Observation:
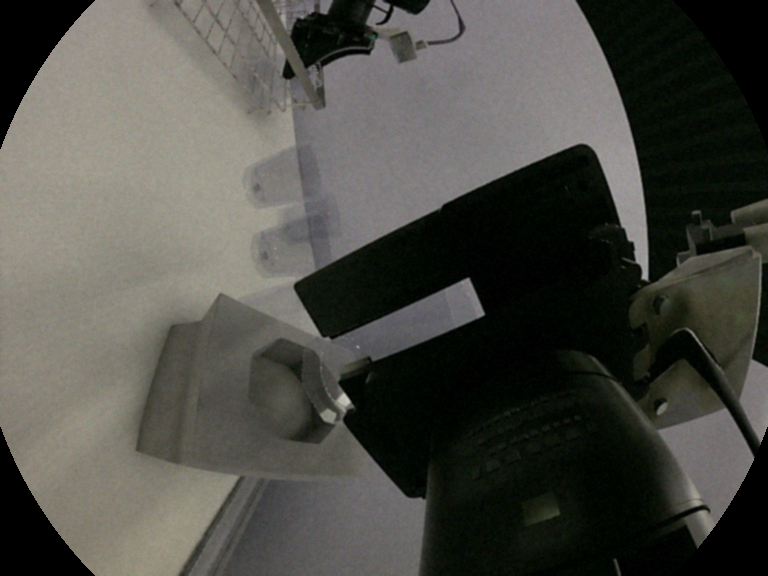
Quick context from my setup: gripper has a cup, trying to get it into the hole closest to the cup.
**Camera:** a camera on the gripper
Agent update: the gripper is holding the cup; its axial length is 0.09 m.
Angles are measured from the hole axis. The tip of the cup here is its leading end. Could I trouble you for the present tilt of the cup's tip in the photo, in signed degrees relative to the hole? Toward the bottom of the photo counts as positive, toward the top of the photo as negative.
-10°
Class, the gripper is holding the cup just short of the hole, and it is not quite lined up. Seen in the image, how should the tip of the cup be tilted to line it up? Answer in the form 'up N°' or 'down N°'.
down 10°
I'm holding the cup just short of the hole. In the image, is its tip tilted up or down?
Up
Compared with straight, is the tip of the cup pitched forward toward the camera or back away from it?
The tip is pitched forward toward the camera.
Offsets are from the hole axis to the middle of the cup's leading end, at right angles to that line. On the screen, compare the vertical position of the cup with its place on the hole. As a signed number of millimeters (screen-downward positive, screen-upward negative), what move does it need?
-5.8 mm
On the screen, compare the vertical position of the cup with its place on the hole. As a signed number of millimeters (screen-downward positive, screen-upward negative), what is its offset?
+5.8 mm
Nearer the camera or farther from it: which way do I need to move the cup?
Nearer the camera.
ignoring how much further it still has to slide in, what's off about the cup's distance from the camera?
it's too far
